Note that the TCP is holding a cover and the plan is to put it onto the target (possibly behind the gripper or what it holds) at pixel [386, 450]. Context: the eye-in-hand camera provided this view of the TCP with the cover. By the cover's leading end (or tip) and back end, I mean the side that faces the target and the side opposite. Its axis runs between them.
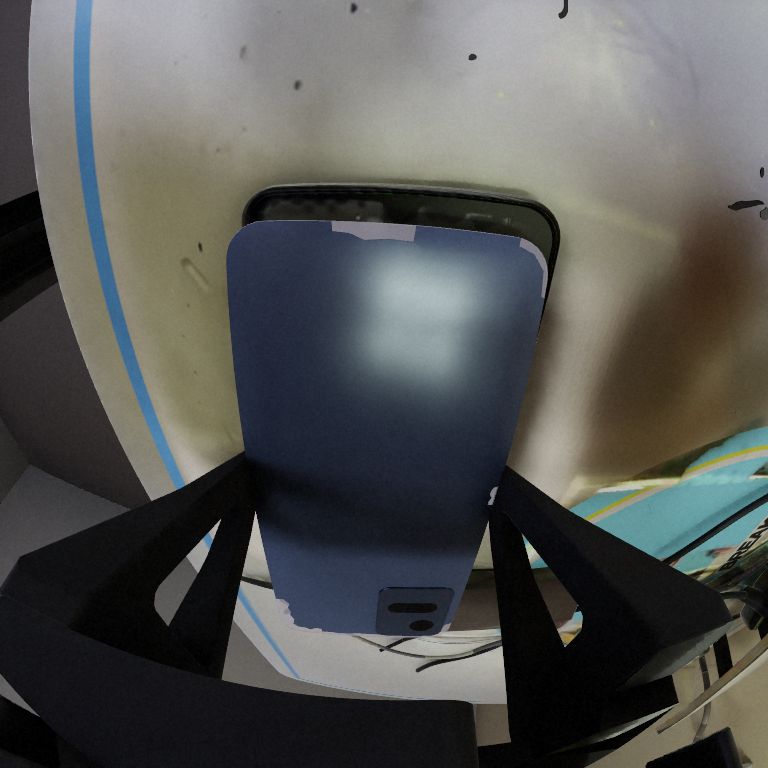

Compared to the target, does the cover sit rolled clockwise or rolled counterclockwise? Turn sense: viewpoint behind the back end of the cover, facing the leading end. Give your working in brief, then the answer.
Across its leading end, its midline runs from (254, 498) to (490, 510)
Matched to the target, that would run from (254, 500) to (491, 507)
So it's rolled about 2° clockwise
Answer: clockwise

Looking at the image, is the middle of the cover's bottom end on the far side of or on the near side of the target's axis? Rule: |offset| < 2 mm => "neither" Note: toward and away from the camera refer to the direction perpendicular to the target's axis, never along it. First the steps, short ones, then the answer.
Leading end at (372, 508), target at (386, 450)
Gap along the axis ≈ 23.6 mm
Pushed straight on, it lands at (384, 451)
Its miss has a component of 1.1 px to the far side
Scale that way ≈ 2.02 px/mm
Offset = 1.1 / 2.02 = 0.5 mm
Answer: neither

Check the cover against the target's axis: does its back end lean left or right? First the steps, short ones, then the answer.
Leading end at (372, 508)
10 mm back along its center line: (371, 532)
If it were straight, that would be at (366, 536)
The difference has a component of 4.1 px right
At about 3.6 px/mm, that's 4.1 / 3.6 = 1.1 mm
Its back end leans asin(1.1 / 10) = 6° that way, so its leading end points left
Answer: right

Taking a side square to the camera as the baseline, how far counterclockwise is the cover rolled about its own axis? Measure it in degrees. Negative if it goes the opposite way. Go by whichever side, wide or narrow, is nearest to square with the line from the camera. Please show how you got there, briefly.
Across its leading end, its midline runs from (254, 498) to (490, 510)
Square to the camera, that would run from (254, 499) to (491, 508)
So it's rolled about 1° clockwise
Answer: -1

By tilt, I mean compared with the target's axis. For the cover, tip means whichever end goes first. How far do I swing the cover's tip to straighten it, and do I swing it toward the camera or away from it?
12°, toward the camera

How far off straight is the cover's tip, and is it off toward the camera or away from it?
12°, away from the camera

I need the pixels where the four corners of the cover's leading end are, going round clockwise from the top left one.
(226, 221), (551, 242), (447, 631), (283, 623)

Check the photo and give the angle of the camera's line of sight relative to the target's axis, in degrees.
47

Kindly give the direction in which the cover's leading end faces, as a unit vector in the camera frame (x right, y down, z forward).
[0.00, -0.44, 0.90]

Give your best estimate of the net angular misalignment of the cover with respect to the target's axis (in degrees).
13
